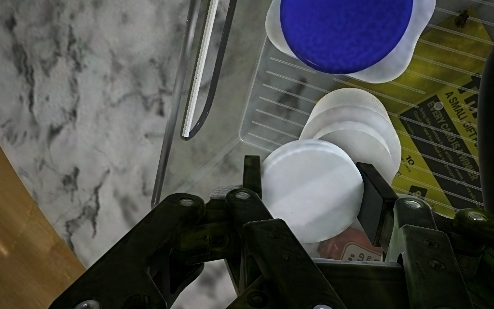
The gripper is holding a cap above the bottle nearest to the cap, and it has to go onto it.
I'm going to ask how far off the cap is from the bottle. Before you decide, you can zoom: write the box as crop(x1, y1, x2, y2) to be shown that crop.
crop(180, 60, 420, 300)
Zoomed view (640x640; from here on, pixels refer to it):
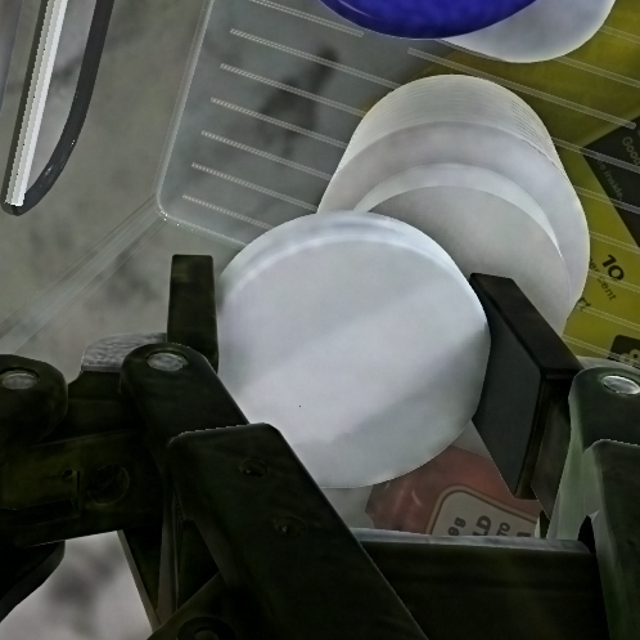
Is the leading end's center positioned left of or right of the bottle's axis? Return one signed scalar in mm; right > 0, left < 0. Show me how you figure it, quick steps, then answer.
Leading end at (336, 337), bottle at (443, 299)
Gap along the axis ≈ 8.4 mm
Pushed straight on, it lands at (341, 319)
Its miss has a component of 97.6 px left
Scale that way ≈ 5.82 px/mm
Offset = 97.6 / 5.82 = 16.8 mm
Answer: -16.8
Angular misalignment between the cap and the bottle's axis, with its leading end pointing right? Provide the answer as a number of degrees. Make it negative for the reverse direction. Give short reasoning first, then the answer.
Leading end at (336, 337)
10 mm back along its center line: (345, 366)
If it were straight, that would be at (329, 362)
The difference has a component of 16.4 px right
At about 6.28 px/mm, that's 16.4 / 6.28 = 2.6 mm
Its tail end leans asin(2.6 / 10) = 15° that way, so its leading end points left
Answer: -15
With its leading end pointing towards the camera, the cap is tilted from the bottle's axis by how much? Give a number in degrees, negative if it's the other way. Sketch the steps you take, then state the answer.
Leading end at (336, 337)
10 mm back along its center line: (345, 366)
If it were straight, that would be at (329, 362)
The difference has a component of 2.6 px farther from the camera
At about 5.61 px/mm, that's 2.6 / 5.61 = 0.5 mm
Its tail end leans asin(0.5 / 10) = 3° that way, so its leading end points closer to the camera
Answer: 3
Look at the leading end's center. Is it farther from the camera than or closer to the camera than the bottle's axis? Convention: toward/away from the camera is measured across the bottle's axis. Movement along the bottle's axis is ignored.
Farther
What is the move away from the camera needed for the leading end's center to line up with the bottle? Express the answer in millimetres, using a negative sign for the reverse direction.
-6.7
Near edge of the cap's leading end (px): (355, 209)
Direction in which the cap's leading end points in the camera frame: [0.00, -0.39, 0.92]
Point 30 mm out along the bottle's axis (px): (441, 374)
